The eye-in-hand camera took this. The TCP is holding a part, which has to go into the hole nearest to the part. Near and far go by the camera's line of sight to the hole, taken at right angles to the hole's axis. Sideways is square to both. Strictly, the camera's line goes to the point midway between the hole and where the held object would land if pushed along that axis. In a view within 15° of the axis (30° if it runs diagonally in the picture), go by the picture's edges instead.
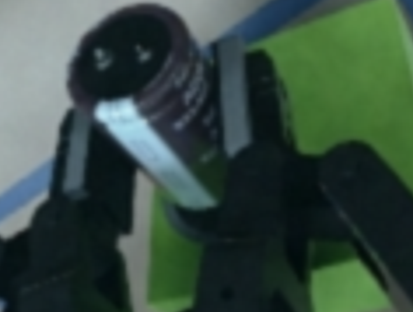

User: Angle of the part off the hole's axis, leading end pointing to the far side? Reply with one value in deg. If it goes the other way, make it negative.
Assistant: +8
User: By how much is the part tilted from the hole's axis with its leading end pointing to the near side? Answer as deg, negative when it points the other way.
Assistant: -8
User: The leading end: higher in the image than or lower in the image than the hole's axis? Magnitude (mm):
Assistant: Lower, 0.3 mm
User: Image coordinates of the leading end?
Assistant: (206, 159)
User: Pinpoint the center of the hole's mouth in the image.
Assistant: (224, 175)
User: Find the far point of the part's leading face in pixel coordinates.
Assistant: (175, 128)
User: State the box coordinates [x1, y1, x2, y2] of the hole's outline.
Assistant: [171, 122, 281, 232]
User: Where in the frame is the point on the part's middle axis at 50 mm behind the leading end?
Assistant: (123, 56)
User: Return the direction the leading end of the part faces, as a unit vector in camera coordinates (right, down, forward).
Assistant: [0.37, 0.51, 0.78]
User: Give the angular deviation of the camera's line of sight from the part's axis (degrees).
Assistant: 35°
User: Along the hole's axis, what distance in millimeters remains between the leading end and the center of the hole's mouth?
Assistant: 9.9 mm
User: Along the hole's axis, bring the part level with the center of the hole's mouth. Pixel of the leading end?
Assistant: (223, 175)
